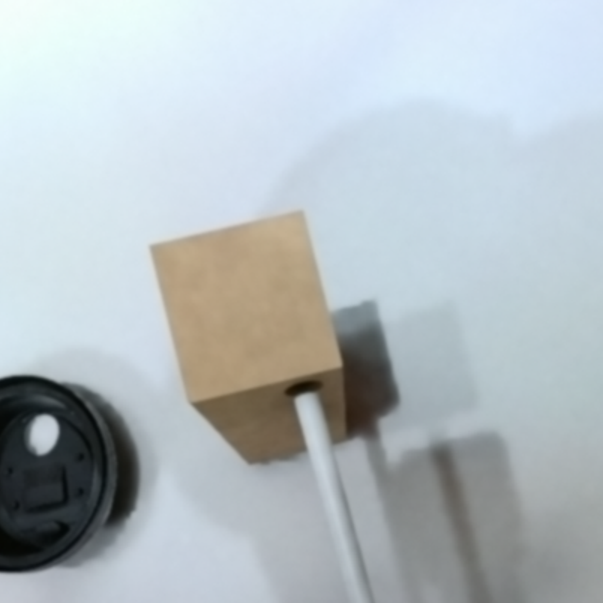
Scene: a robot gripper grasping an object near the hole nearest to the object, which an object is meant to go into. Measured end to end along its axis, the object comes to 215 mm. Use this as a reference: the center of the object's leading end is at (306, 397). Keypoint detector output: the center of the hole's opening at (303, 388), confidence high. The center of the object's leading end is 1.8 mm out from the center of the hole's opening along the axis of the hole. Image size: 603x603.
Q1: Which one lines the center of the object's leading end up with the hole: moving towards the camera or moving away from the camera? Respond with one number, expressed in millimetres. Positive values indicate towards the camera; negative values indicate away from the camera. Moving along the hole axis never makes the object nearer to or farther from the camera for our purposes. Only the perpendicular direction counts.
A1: +3.1

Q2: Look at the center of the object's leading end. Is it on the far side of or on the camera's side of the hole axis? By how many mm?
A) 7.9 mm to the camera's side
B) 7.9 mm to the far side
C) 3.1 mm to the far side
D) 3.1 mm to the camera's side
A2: C

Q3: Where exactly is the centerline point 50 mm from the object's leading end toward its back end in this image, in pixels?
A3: (347, 553)

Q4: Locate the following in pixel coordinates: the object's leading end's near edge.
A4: (305, 393)

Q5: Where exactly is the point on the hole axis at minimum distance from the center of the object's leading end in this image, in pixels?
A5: (305, 394)

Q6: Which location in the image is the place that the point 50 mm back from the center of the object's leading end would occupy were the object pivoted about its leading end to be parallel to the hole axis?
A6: (345, 553)

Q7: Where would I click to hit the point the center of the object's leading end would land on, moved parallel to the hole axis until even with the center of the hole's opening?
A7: (305, 392)
